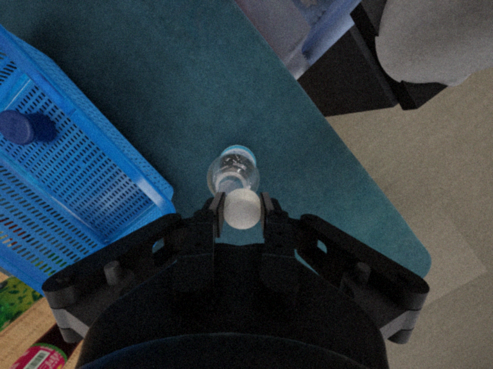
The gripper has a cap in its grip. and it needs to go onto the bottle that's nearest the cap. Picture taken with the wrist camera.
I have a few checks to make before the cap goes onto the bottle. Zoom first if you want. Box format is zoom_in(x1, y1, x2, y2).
zoom_in(180, 150, 280, 250)
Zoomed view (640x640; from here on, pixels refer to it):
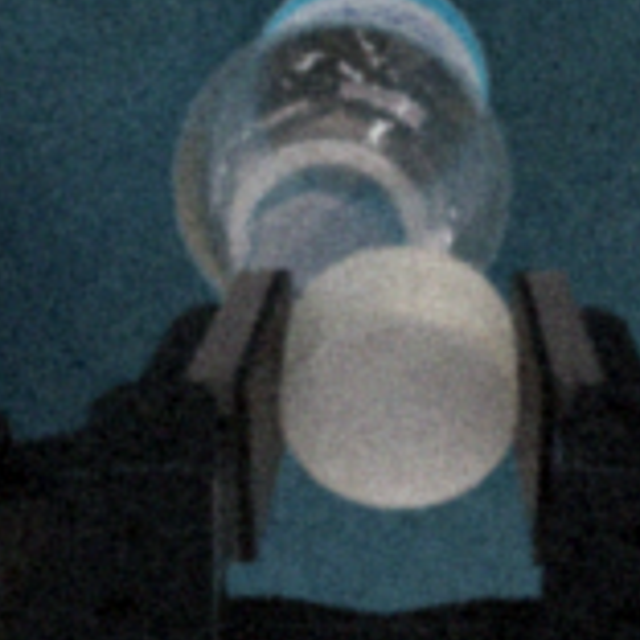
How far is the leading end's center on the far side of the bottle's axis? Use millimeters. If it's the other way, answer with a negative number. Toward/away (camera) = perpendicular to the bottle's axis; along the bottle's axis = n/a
4
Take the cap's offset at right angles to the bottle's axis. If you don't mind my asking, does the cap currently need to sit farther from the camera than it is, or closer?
closer
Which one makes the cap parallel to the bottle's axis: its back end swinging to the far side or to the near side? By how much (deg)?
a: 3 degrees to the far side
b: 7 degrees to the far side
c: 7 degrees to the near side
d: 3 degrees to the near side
c
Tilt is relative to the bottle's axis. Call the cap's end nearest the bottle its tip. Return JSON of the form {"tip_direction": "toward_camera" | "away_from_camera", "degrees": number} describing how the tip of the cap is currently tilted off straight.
{"tip_direction": "toward_camera", "degrees": 7}
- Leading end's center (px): [401, 346]
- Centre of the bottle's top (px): [318, 277]
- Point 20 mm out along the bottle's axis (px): [303, 333]
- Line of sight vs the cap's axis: 31 degrees
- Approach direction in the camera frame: [0.00, -0.30, 0.95]
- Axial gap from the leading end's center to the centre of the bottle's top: 10 mm
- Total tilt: 8 degrees
